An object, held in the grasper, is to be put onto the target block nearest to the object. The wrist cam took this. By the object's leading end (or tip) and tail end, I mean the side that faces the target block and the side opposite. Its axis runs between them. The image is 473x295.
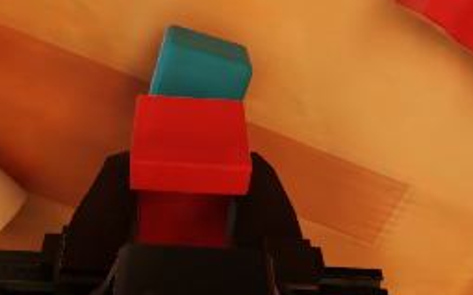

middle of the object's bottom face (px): (183, 178)
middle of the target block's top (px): (183, 143)
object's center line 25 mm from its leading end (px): (183, 237)
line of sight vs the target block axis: 21°
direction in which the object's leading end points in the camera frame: [-0.01, -0.68, 0.73]
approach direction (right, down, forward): [-0.01, -0.44, 0.90]
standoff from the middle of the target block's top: 14.3 mm
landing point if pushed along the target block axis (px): (184, 160)
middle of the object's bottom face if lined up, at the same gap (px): (182, 160)
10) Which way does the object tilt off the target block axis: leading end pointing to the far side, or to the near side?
near side
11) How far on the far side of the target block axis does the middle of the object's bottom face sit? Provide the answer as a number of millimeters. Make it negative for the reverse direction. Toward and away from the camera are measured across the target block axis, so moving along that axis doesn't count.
6.0
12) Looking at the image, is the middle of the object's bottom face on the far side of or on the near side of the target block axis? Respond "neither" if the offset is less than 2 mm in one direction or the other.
far side
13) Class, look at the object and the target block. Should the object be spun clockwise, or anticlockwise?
clockwise
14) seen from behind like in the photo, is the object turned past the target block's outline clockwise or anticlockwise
anticlockwise
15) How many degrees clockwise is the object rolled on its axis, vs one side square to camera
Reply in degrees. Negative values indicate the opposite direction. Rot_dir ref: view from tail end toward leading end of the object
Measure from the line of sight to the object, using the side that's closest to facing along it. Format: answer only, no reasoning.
3
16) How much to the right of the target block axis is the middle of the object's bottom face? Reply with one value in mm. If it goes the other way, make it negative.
0.4
